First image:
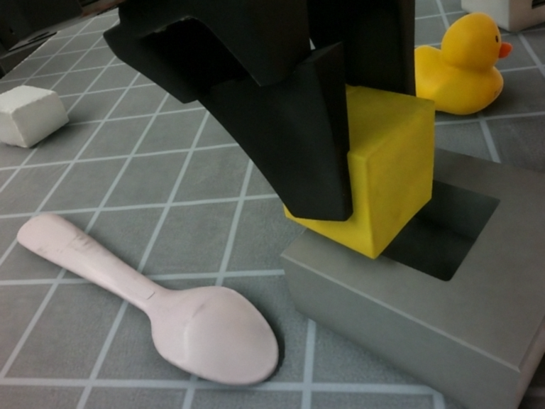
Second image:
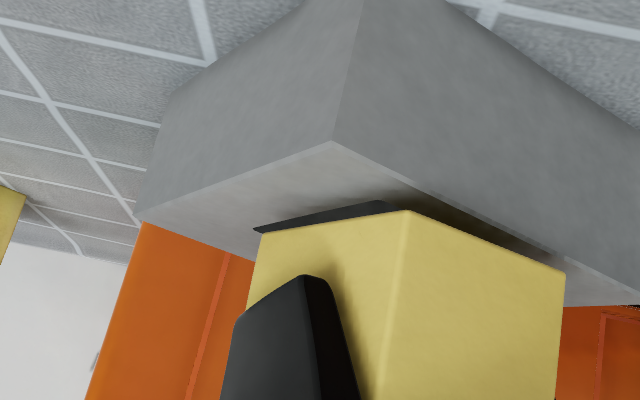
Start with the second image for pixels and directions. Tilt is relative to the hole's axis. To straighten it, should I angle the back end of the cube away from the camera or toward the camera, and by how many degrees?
Toward the camera, 3 degrees
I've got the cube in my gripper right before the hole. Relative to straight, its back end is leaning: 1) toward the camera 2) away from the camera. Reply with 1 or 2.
2
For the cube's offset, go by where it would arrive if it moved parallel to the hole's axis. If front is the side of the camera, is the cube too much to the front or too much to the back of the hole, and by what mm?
Too much to the front, 18 mm.
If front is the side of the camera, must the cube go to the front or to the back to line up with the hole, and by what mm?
To the back, 18 mm.
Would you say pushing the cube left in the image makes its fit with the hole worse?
No
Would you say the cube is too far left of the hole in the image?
No
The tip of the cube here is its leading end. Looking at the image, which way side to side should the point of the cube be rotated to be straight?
Right
